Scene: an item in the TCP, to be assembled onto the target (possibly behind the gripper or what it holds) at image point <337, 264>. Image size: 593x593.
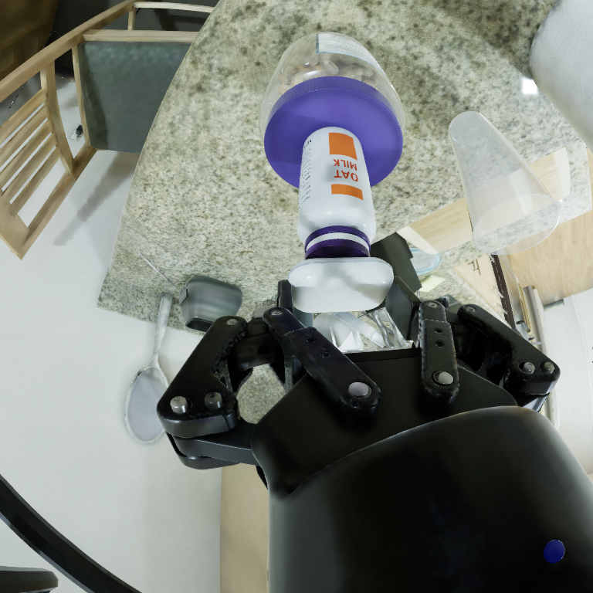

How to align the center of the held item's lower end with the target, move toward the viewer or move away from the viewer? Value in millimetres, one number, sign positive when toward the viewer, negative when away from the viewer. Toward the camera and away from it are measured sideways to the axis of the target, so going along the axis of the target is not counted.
5
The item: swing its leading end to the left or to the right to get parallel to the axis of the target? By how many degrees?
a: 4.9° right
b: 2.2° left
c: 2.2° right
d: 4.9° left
a
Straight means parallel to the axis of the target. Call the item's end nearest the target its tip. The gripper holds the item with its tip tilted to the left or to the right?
The tip is tilted to the left.
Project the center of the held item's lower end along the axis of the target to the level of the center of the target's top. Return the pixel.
(338, 268)
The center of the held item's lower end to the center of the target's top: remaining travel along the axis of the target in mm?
3 mm
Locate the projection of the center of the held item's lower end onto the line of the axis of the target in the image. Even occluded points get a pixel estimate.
(337, 269)
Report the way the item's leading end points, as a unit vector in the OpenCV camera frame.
[-0.04, -0.88, 0.48]
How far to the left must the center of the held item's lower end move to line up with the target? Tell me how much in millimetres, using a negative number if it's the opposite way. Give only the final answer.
0
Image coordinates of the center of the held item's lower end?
(338, 273)
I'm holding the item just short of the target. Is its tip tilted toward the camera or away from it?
Away from the camera.
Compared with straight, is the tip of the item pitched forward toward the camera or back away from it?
The tip is pitched back away from the camera.
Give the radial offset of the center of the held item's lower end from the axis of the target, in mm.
5 mm
